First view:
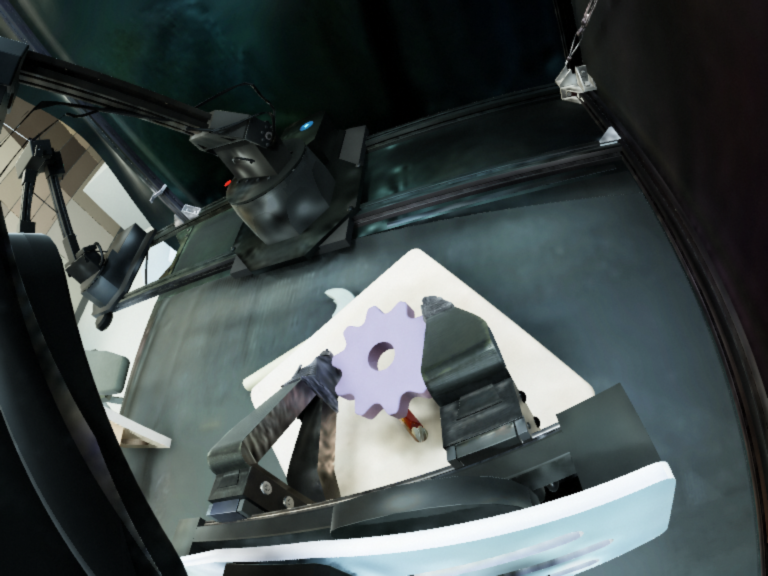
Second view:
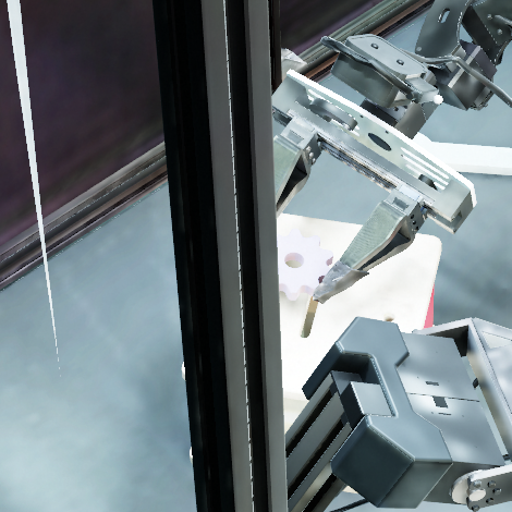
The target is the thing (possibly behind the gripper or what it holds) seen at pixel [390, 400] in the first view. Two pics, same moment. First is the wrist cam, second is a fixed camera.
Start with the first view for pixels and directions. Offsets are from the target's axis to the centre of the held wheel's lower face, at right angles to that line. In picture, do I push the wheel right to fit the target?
No
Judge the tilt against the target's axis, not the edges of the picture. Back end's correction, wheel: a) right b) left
a
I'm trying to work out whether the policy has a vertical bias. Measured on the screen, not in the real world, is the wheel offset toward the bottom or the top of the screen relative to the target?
Top
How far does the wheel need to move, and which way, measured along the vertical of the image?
5 mm toward the bottom
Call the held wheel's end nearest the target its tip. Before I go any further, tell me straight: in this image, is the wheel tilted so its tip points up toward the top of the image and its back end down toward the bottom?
Yes
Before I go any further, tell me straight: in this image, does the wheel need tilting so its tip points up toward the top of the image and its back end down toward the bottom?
No
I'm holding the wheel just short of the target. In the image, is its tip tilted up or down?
Up
